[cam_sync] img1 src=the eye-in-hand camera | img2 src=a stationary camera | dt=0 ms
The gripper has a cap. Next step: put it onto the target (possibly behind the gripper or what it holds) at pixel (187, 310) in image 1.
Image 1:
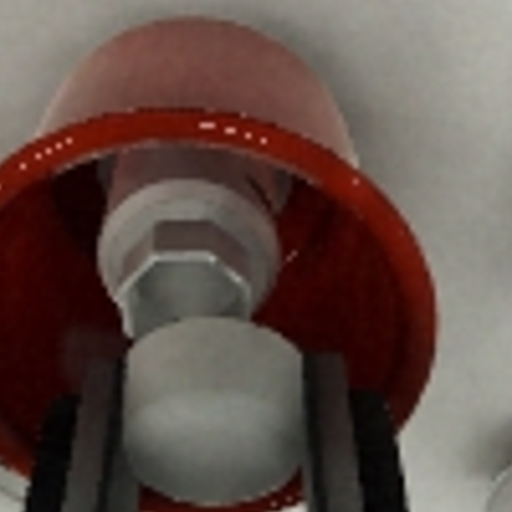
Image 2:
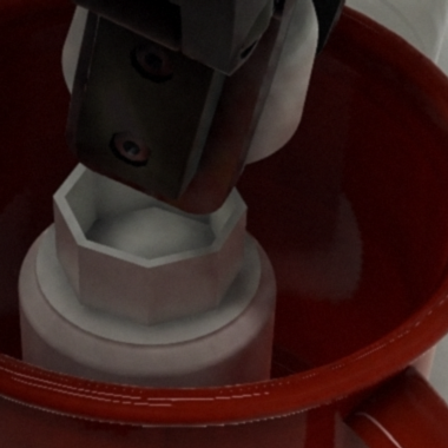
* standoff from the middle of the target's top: 19.2 mm
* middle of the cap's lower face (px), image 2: [186, 78]
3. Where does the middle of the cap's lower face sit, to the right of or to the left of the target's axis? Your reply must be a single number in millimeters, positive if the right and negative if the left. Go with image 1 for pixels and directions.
5.6
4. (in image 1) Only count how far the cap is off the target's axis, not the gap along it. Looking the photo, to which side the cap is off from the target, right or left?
Right
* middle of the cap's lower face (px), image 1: [215, 383]
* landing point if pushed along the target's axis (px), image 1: [216, 318]
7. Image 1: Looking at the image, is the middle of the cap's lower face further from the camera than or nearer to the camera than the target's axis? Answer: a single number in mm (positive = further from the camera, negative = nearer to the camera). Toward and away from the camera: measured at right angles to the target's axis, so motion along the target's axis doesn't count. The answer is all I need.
1.6
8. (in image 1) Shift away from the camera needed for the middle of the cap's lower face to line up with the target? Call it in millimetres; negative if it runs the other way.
-1.6
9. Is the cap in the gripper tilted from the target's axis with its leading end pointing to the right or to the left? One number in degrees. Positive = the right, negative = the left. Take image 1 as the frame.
0.3
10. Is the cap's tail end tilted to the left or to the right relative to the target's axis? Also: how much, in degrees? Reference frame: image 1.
left, 0.3 degrees
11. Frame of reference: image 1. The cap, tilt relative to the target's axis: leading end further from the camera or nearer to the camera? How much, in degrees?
nearer, 10.9 degrees
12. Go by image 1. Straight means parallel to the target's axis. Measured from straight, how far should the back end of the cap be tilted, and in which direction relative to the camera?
10.9°, toward the camera
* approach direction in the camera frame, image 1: [-0.01, -0.64, 0.77]
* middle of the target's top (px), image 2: [153, 200]
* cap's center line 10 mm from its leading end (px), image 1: [213, 430]
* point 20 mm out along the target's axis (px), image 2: [154, 91]
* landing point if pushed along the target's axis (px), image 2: [183, 182]
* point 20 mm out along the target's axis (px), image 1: [182, 377]
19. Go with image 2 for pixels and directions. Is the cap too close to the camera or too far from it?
Too far
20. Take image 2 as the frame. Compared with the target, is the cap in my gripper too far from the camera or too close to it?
It's too far from the camera.
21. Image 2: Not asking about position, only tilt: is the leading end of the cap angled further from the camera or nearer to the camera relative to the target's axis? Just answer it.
further
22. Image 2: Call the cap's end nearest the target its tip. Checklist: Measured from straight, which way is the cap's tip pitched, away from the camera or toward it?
The tip is pitched 5.6° away from the camera.
